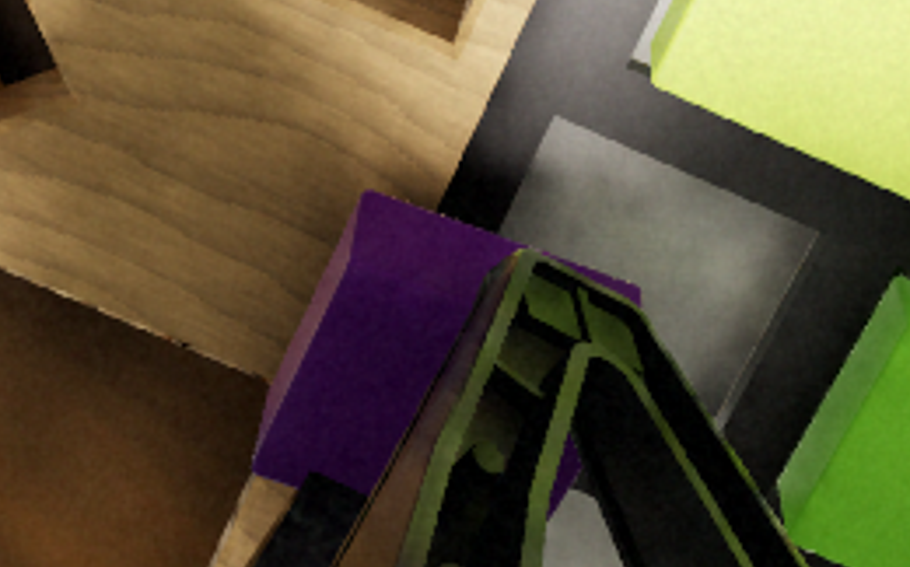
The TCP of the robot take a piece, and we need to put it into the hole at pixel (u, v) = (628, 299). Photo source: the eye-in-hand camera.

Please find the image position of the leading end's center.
(450, 338)
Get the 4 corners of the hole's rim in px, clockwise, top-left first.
(553, 113), (830, 235), (698, 474), (434, 361)
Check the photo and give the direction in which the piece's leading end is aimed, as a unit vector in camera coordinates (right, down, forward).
[0.06, -0.52, 0.85]
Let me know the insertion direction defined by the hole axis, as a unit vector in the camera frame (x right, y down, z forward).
[0.08, -0.29, 0.95]
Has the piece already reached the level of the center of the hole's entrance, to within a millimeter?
no
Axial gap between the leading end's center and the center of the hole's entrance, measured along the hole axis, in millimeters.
13.5 mm
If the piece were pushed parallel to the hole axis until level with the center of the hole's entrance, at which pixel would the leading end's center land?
(463, 275)
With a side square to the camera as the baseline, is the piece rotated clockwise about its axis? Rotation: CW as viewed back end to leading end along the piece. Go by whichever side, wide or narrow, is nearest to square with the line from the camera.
yes
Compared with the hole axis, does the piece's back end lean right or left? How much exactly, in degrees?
right, 2°
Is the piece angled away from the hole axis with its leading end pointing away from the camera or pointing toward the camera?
toward
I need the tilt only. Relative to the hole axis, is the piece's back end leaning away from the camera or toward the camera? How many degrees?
away, 14°
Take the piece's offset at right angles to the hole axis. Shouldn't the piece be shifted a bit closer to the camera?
No
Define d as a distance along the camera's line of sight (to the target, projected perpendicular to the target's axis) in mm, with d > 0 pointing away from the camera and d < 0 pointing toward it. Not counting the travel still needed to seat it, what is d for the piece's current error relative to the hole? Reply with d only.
-0.7
